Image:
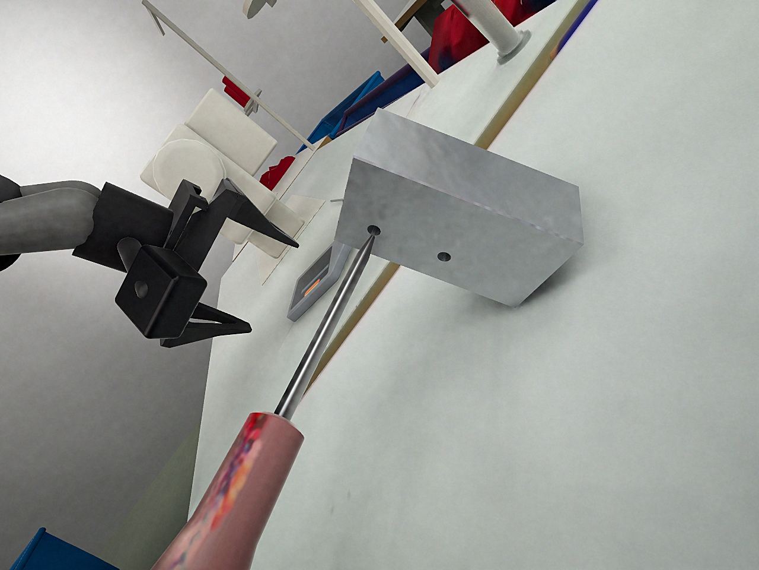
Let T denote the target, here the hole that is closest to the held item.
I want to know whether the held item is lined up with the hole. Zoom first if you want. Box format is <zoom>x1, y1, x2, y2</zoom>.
<zoom>320, 210, 420, 310</zoom>
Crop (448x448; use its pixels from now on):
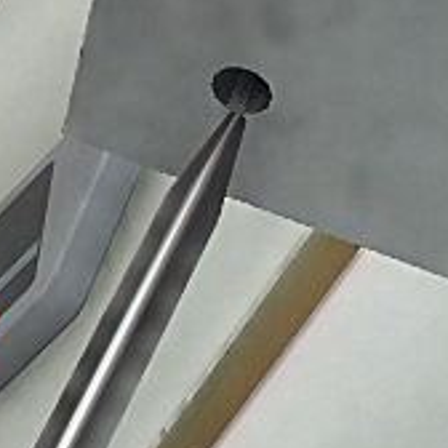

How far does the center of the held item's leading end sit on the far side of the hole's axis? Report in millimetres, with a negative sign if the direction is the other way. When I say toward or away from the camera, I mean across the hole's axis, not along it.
0

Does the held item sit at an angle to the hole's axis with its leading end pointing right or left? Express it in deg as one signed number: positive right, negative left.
4.3

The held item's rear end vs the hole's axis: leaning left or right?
left

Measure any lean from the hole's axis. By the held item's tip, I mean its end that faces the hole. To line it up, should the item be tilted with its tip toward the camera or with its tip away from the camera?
Tilt it 2.7° with its tip toward the camera.

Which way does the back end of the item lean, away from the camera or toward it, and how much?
Toward the camera, 2.7 degrees.

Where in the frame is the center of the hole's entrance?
x=241, y=90

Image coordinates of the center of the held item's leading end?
x=236, y=120

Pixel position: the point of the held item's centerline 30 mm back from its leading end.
x=106, y=377

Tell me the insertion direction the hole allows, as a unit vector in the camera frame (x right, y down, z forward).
[0.25, -0.77, 0.59]

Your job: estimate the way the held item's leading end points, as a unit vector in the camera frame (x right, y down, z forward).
[0.31, -0.71, 0.63]

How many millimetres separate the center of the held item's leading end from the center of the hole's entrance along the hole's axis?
3 mm

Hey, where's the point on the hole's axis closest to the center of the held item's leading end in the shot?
x=232, y=115

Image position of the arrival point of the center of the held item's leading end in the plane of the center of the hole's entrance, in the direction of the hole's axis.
x=245, y=95
